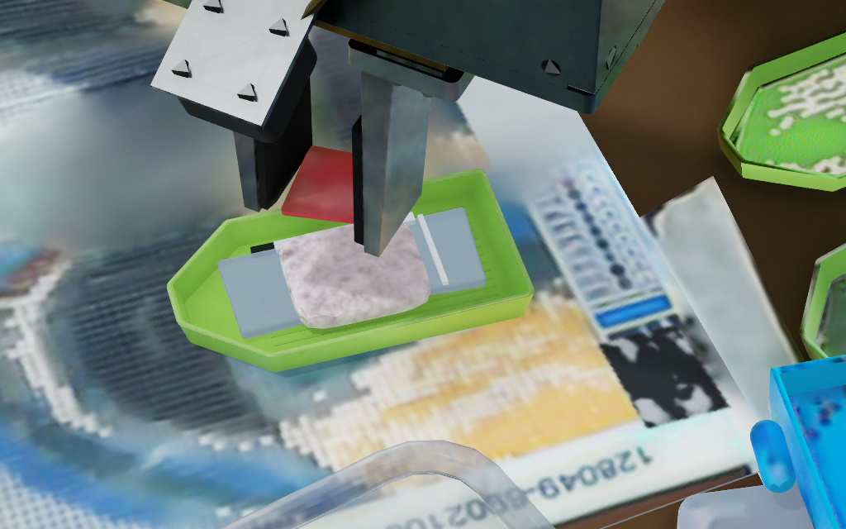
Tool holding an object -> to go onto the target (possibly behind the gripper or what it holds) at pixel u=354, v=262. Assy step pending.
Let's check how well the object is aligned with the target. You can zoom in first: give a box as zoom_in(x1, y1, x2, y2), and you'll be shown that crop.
zoom_in(210, 120, 570, 480)
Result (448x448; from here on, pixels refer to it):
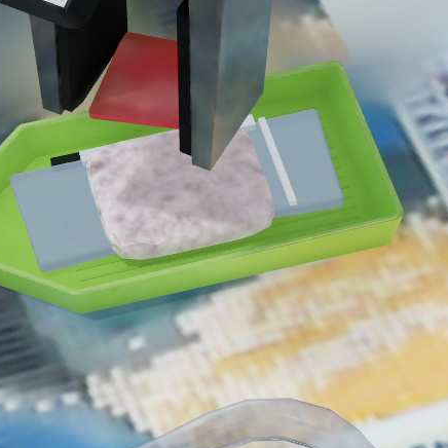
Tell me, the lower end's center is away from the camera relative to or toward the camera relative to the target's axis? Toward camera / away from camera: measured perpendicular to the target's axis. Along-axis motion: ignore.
toward
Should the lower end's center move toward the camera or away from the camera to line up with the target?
away
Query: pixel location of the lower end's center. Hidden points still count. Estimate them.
(159, 88)
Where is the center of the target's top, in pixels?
(179, 176)
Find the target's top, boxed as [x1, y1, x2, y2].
[88, 114, 272, 241]
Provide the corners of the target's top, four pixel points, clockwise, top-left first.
(88, 145), (236, 114), (272, 208), (119, 241)
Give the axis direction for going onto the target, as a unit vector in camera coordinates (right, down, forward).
[0.02, 0.67, 0.74]
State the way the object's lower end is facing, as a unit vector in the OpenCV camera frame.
[-0.01, 0.67, 0.74]
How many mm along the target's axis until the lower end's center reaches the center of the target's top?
34.8 mm
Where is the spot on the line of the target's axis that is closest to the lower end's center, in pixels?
(173, 60)
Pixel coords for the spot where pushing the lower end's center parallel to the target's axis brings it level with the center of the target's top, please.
(166, 203)
